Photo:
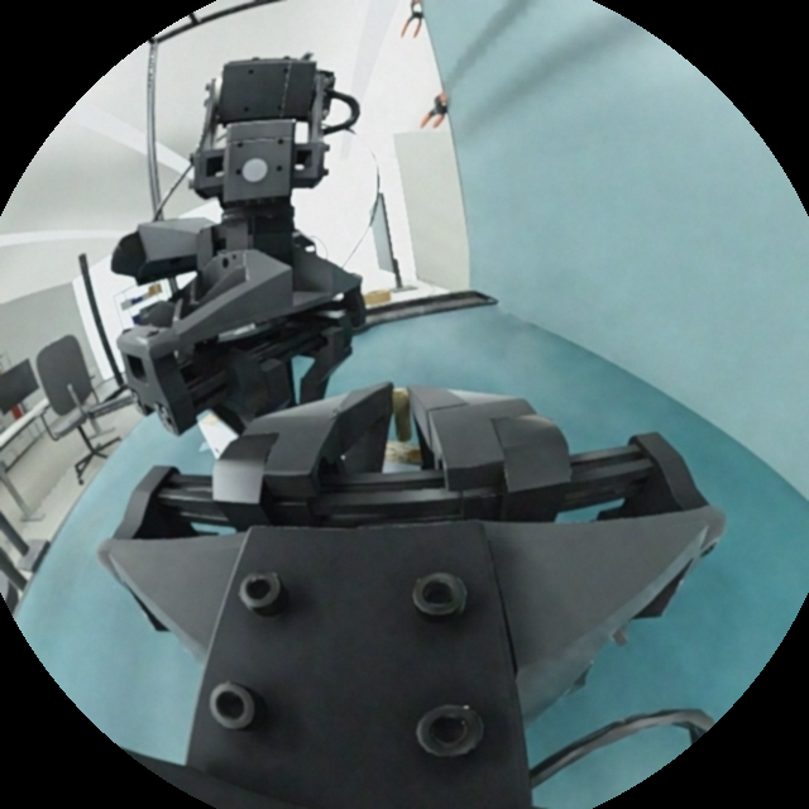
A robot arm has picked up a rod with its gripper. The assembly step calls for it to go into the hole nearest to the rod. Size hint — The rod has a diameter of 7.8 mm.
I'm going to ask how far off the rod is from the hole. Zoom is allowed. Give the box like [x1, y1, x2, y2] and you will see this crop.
[330, 360, 460, 490]
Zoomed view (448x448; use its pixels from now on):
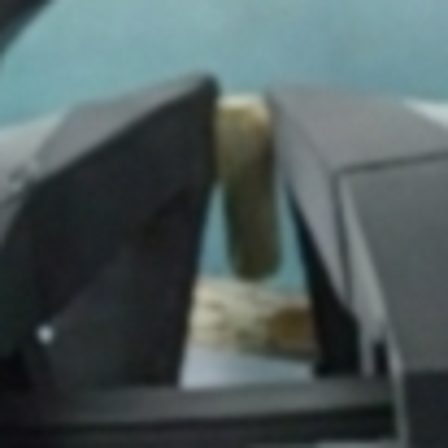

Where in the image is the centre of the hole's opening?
(293, 324)

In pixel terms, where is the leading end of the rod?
(256, 276)

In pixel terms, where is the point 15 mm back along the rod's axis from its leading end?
(247, 171)

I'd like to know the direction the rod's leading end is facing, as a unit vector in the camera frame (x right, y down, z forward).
[0.09, 0.98, 0.20]

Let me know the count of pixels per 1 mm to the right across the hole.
7.1

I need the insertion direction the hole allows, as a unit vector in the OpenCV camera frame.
[0.15, 0.86, 0.48]

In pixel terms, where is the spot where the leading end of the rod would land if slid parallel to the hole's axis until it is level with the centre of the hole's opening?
(264, 315)

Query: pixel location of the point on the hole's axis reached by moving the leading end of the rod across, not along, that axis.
(286, 284)

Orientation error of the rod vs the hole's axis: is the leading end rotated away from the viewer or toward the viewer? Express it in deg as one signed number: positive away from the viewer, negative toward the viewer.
-17

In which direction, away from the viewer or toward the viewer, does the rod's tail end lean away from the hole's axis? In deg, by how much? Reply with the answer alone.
17 degrees away

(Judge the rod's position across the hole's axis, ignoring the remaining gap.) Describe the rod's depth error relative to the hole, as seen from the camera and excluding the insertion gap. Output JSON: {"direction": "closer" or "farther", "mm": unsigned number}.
{"direction": "farther", "mm": 3.1}

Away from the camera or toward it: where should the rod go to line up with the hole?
Toward it

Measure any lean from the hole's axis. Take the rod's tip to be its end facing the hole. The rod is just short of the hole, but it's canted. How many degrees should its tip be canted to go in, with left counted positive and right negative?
-5°

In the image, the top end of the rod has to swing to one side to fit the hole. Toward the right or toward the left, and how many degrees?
Toward the left, 5°
